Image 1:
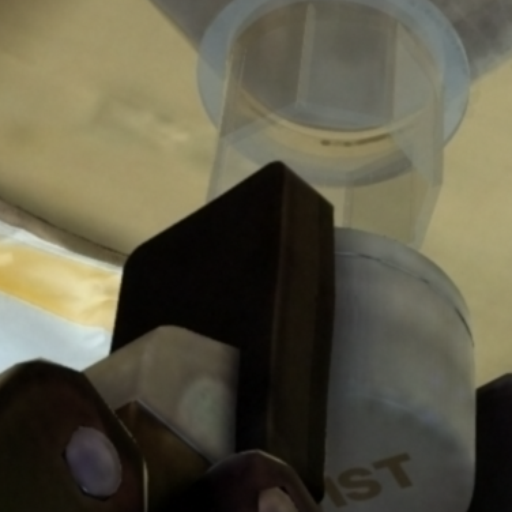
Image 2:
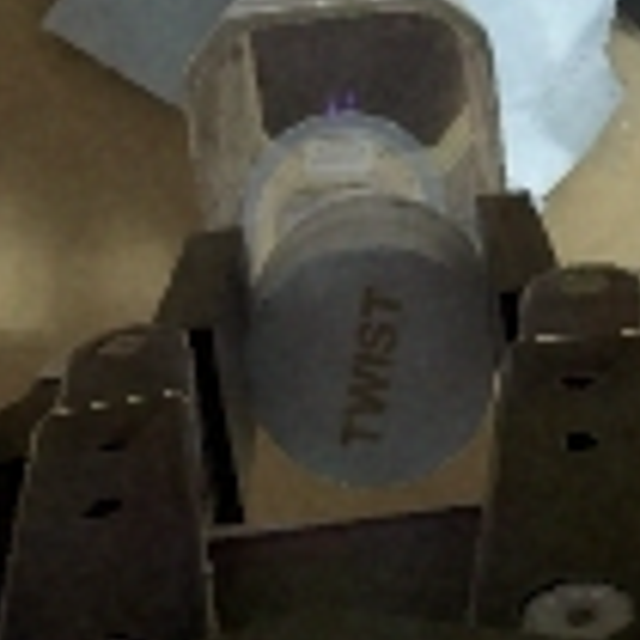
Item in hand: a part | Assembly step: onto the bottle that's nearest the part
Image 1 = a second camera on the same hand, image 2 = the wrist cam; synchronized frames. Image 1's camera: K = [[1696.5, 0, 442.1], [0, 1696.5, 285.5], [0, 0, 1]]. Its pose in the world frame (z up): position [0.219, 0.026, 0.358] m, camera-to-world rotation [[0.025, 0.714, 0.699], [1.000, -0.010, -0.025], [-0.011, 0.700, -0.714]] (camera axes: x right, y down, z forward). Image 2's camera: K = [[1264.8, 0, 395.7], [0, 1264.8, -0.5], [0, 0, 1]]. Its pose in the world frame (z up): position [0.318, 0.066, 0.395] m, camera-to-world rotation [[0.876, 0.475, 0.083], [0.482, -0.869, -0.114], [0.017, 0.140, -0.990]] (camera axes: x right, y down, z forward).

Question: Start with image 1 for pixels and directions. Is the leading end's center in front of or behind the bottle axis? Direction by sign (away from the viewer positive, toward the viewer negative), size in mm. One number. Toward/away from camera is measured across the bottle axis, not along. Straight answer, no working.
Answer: 5.2

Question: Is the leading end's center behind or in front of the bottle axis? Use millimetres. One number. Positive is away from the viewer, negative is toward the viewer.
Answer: 5.2

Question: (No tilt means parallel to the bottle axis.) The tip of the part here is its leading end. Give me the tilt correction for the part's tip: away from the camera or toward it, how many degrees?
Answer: Toward the camera, 3°

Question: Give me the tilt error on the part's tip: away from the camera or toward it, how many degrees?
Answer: Away from the camera, 3°

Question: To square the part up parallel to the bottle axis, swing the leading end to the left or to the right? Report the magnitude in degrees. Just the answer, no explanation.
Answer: Right, 3°

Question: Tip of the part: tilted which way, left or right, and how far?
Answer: 3° to the left
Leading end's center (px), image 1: (322, 341)
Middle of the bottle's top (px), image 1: (321, 195)
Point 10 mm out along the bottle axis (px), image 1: (316, 257)
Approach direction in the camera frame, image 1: [0.01, -0.70, 0.71]
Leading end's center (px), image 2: (374, 312)
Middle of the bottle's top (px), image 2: (339, 254)
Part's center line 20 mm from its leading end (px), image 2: (373, 365)
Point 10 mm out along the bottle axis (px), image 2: (337, 279)
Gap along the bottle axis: 17.3 mm
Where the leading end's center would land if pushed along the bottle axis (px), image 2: (374, 266)
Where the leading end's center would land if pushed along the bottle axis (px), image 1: (332, 230)

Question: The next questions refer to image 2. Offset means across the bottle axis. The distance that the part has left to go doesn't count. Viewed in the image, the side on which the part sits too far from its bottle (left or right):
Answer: Right
